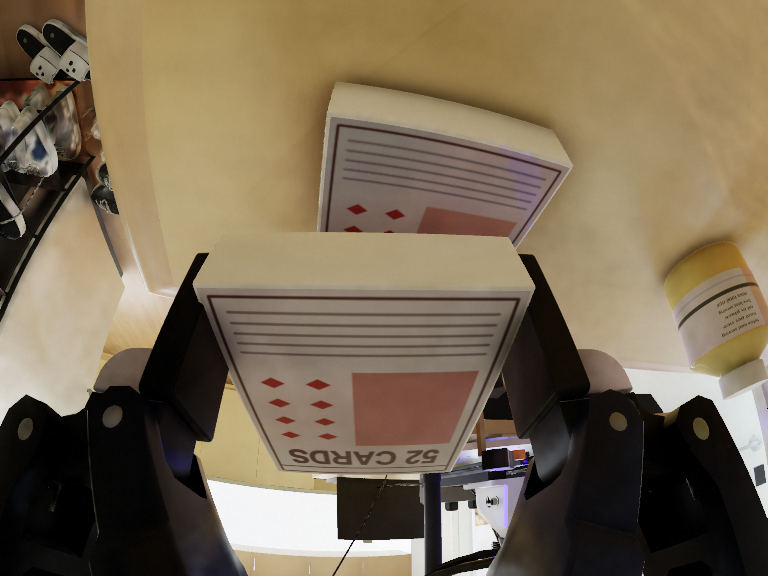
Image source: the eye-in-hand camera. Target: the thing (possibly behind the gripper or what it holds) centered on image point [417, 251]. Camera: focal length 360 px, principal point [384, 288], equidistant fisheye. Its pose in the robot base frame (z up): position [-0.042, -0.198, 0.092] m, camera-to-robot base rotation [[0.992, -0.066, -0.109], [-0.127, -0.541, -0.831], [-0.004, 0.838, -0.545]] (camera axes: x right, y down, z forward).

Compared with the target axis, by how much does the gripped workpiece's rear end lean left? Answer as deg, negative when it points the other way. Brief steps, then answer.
Leading end at [363, 363]
10 mm back along its center line: [363, 391]
If it were straight, that would be at [362, 396]
The difference has a component of 1.6 px right
At about 3.54 px/mm, that's 1.6 / 3.54 = 0.5 mm
Its rear end leans asin(0.5 / 10) = 3° that way, so its leading end points left
Answer: -3
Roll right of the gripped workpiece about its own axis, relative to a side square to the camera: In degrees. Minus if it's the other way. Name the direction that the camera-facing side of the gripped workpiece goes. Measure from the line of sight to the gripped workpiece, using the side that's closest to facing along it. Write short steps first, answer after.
Across its leading end, its midline runs from [257, 361] to [470, 362]
Square to the camera, that would run from [256, 360] to [470, 362]
So it's rolled about 0°
Answer: 0
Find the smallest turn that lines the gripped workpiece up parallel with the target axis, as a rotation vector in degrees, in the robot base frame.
[17, -4, 0]
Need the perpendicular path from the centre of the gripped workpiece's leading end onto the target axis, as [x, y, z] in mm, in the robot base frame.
[17.8, 7.4, 0.0]
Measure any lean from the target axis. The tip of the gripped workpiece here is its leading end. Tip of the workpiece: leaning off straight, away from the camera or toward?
Away
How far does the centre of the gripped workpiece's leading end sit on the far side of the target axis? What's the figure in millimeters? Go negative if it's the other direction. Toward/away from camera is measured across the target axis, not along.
9.2
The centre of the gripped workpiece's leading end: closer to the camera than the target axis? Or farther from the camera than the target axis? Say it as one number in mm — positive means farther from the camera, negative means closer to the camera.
9.2
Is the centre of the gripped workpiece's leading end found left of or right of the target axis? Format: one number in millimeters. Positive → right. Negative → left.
-16.9
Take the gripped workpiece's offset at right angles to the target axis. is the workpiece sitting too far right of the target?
no
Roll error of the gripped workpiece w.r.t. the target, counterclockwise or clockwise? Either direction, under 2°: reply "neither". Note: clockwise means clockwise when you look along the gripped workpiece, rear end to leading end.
counterclockwise
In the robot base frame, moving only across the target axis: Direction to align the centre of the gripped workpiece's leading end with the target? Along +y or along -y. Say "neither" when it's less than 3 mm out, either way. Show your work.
Move right ≈ 16.9 mm, along [0.99, -0.10, 0.00]
Move farther from the camera ≈ -9.2 mm, along [-0.10, -0.99, 0.00]
y: 16.9 × -0.1 + -9.2 × -0.99 = 7.4 mm
Answer: +y
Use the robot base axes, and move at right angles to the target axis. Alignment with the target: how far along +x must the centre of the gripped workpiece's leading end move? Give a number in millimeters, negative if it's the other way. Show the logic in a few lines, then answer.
Move right ≈ 16.9 mm, along [0.99, -0.10, 0.00]
Move farther from the camera ≈ -9.2 mm, along [-0.10, -0.99, 0.00]
x: 16.9 × 0.99 + -9.2 × -0.1 = 17.7 mm
Answer: 17.7
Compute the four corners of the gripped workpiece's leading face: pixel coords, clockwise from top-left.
[220, 232], [509, 235], [445, 431], [282, 430]
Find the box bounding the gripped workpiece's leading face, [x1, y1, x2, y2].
[220, 232, 509, 431]
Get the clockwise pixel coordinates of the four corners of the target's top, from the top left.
[325, 111], [576, 165], [461, 323], [312, 309]
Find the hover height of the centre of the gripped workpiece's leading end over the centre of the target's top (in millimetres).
34.7 mm
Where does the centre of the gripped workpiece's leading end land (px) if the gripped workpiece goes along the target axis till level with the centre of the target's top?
[367, 268]
